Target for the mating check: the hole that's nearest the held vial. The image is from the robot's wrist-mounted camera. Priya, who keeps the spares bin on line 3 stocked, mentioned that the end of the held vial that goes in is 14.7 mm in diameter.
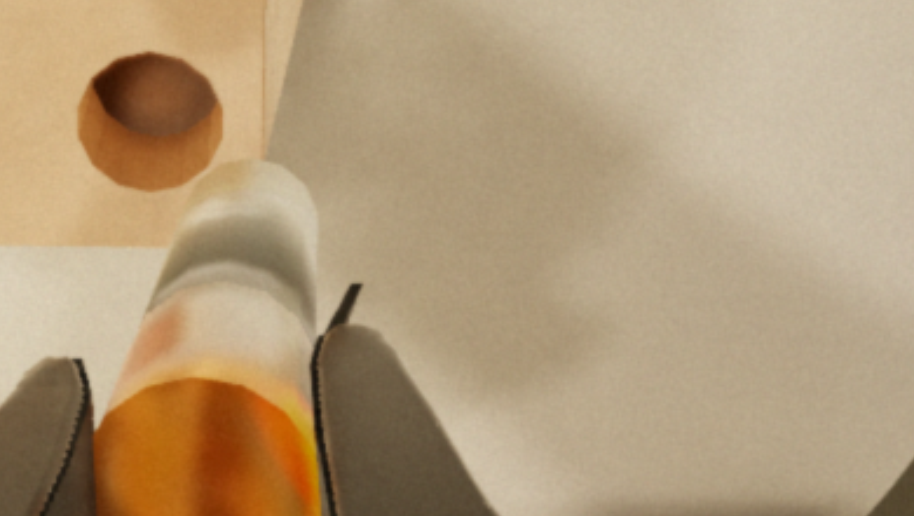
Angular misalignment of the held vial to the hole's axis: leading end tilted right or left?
Right
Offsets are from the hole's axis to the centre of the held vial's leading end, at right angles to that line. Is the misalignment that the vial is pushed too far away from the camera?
Yes
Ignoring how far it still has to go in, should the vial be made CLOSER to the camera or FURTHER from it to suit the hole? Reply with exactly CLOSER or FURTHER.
CLOSER
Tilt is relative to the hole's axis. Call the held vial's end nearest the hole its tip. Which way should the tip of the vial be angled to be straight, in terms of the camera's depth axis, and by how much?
Toward the camera, 8°
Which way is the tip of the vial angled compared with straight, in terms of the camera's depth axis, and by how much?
Away from the camera, 8°
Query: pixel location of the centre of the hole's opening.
[150, 122]
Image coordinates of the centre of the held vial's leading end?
[250, 223]
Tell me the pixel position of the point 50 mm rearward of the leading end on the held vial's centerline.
[224, 359]
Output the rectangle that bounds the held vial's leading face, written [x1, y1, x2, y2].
[183, 156, 317, 289]
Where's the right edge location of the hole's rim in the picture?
[223, 128]
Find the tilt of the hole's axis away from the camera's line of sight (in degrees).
18 degrees
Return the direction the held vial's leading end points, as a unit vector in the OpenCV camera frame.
[0.12, -0.17, 0.98]
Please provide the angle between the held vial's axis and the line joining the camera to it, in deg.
13 degrees
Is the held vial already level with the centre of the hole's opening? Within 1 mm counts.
No
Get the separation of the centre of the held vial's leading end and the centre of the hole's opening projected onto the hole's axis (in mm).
29 mm
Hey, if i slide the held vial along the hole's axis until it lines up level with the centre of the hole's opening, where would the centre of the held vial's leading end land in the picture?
[249, 138]
